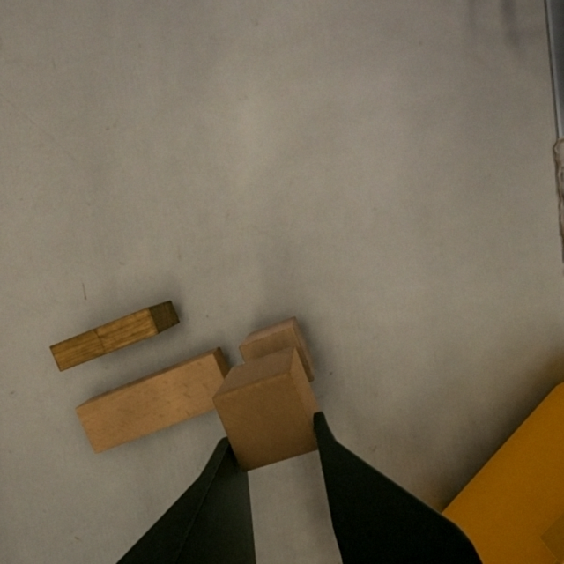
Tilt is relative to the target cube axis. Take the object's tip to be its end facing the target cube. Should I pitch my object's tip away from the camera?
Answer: Yes.
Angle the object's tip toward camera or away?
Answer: away
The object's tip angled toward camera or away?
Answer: toward
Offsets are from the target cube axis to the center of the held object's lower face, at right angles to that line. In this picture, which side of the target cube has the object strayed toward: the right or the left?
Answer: It has strayed toward the right.
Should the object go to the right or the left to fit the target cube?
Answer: It should go to the left.
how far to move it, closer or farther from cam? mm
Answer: closer, 2 mm
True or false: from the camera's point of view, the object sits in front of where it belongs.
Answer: False
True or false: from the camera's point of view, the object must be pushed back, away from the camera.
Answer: False
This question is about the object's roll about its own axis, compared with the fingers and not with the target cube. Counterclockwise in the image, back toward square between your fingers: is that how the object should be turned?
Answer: No
